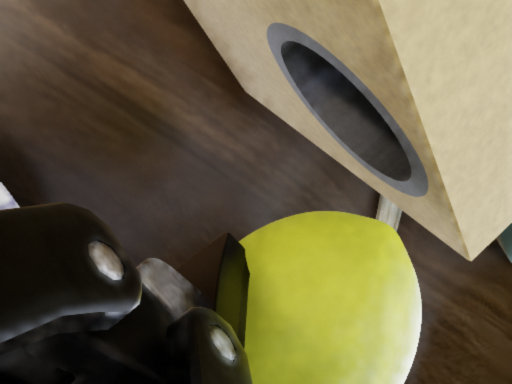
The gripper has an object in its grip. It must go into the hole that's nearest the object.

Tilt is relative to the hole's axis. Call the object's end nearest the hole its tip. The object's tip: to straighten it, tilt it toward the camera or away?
Toward, by 6.6°.
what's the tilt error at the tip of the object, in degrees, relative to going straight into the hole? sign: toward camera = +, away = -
-6.6°
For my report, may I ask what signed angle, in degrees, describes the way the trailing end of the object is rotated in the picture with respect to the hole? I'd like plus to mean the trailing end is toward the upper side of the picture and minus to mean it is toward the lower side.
-3.6°
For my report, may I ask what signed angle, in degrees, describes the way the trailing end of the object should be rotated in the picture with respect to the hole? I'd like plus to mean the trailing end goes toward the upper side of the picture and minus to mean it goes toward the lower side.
+3.6°
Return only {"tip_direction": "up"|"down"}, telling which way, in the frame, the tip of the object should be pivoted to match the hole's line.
{"tip_direction": "down"}
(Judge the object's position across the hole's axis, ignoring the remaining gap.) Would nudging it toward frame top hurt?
No
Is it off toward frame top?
No
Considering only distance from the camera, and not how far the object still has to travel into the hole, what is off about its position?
It is too close to the camera
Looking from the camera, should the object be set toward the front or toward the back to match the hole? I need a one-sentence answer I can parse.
It should be set toward the back.
